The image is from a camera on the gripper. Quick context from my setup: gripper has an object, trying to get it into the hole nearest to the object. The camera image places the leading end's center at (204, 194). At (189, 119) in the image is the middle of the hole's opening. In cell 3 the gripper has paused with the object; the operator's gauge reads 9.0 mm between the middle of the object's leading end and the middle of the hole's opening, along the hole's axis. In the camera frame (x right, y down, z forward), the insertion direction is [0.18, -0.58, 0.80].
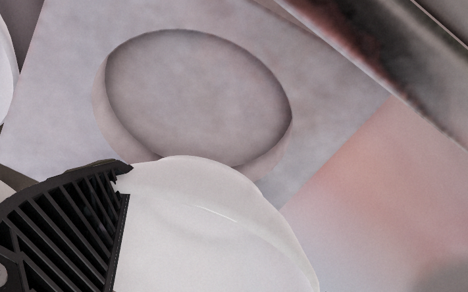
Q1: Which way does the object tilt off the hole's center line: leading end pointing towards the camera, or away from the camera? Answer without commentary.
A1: Towards
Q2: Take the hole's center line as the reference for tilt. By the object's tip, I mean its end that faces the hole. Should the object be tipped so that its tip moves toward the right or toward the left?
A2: Its tip should move toward the left.
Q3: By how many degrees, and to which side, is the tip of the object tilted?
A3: 3° to the right
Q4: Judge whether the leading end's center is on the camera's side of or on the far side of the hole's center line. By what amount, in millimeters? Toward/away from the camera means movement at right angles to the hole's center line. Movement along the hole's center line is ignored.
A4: 17.7 mm to the far side
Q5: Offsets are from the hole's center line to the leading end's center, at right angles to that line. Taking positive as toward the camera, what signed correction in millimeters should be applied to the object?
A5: +17.7 mm
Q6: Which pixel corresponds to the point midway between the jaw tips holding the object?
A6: (187, 234)
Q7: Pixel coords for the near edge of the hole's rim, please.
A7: (212, 34)
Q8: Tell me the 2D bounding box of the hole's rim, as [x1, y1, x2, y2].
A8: [92, 29, 291, 192]
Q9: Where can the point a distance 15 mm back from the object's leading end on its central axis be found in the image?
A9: (189, 240)
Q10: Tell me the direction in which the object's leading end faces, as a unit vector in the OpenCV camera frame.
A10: [0.26, -0.71, 0.65]
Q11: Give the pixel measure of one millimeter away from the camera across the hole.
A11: 2.7
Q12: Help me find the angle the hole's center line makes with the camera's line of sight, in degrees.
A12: 40
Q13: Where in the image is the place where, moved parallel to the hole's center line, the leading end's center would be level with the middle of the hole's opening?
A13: (210, 172)
